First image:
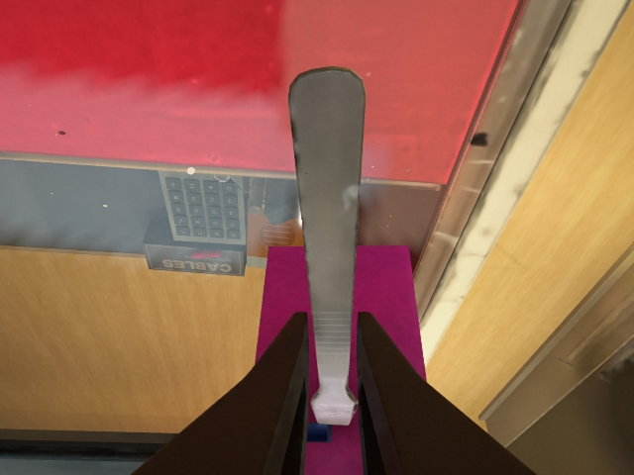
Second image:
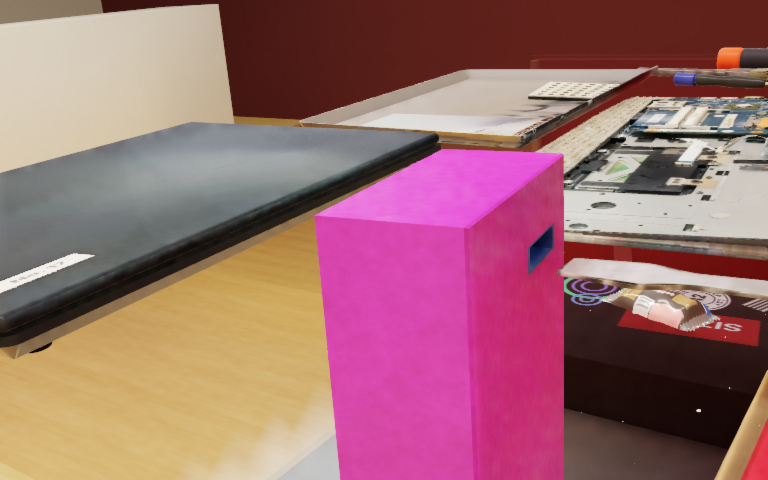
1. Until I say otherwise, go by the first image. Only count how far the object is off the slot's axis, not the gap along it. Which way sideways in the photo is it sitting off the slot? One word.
right
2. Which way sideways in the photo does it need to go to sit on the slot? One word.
left
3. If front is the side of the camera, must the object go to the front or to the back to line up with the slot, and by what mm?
To the back, 1.4 mm.
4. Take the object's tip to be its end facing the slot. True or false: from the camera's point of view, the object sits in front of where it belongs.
True
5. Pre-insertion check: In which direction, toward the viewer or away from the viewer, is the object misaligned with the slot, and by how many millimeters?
Toward the viewer, 1.4 mm
